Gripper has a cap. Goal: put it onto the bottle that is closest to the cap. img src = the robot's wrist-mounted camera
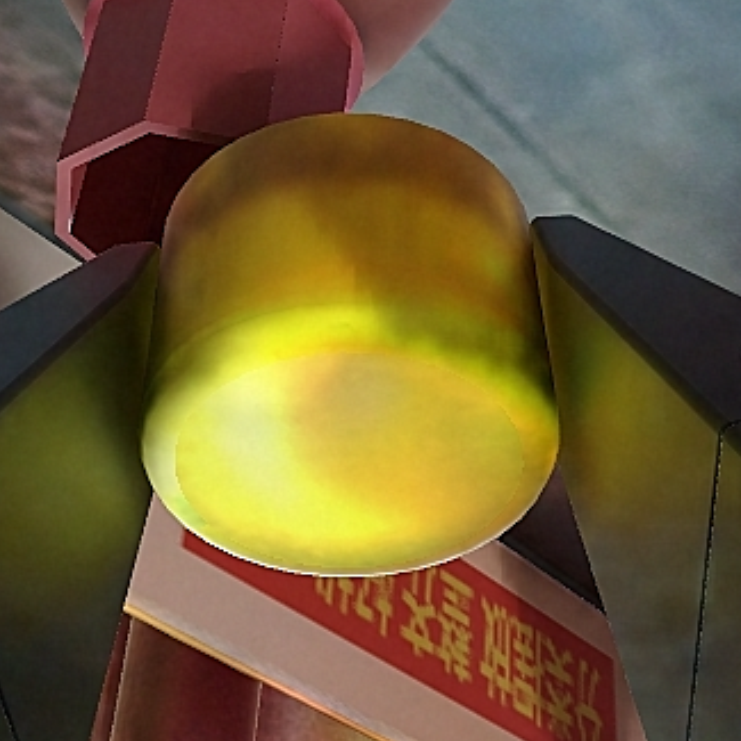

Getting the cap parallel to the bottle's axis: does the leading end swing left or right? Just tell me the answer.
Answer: right

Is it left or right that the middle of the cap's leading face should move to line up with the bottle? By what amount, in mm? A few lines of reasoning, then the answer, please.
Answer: Leading end at [346, 245], bottle at [190, 224]
Gap along the axis ≈ 4.9 mm
Pushed straight on, it lands at [350, 206]
Its miss has a component of 155.8 px right
Scale that way ≈ 10.28 px/mm
Offset = 155.8 / 10.28 = 15.2 mm
Final answer: left, 15.2 mm

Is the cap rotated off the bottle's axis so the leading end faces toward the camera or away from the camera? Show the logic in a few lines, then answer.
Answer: If it were straight, the cap would be seen about 50° from end-on
It's seen about 43° from end-on
Its tail end leans 50 - 43 = 7° toward the camera, so its leading end points away from the camera
Final answer: away

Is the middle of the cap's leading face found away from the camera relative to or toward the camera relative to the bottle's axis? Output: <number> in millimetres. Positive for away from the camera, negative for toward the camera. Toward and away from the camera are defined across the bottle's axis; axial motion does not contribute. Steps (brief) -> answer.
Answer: Leading end at [346, 245], bottle at [190, 224]
Gap along the axis ≈ 4.9 mm
Pushed straight on, it lands at [350, 206]
Its miss has a component of 42.8 px toward the camera
Scale that way ≈ 6.66 px/mm
Offset = 42.8 / 6.66 = 6.4 mm
Final answer: -6.4

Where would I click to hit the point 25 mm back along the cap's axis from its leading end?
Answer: [348, 455]

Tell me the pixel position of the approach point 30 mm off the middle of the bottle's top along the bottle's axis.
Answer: [137, 488]

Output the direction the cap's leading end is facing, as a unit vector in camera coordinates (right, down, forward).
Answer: [0.01, -0.71, 0.70]

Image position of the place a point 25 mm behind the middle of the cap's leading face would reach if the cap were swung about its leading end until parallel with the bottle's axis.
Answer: [321, 476]
